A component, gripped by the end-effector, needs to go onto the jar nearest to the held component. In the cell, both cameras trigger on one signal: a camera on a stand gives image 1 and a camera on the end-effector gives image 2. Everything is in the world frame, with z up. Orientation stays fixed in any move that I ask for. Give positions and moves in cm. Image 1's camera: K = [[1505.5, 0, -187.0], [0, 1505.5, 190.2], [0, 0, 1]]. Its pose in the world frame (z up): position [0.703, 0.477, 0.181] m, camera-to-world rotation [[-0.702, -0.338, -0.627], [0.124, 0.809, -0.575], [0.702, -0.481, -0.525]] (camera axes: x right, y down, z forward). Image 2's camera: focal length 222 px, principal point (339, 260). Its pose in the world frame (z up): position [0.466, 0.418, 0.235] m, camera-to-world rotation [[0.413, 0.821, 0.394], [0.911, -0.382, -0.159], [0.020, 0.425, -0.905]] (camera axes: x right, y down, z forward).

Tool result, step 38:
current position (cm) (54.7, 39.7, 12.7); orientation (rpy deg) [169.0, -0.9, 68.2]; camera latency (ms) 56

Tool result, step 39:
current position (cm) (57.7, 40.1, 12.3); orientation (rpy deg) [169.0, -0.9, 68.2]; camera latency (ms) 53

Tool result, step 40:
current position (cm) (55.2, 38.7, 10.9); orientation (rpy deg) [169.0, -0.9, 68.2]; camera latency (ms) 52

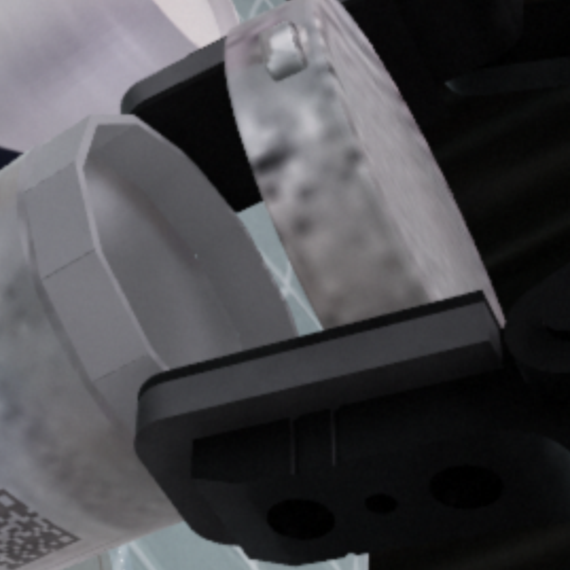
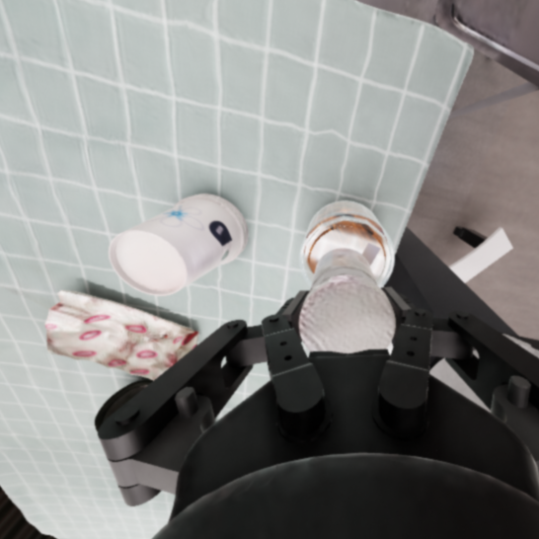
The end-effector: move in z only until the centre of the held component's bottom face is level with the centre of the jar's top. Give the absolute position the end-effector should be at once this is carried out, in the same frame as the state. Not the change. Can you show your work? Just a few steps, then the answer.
Now at (55.2, 38.7, 10.9)
Move by (0.0, 0.0, -1.6)
x: 55.2 + 0.0 = 55.2
y: 38.7 + 0.0 = 38.7
z: 10.9 - 1.6 = 9.3
=> (55.2, 38.7, 9.3)
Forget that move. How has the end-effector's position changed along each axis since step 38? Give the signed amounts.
(0.5, -1.0, -1.8)
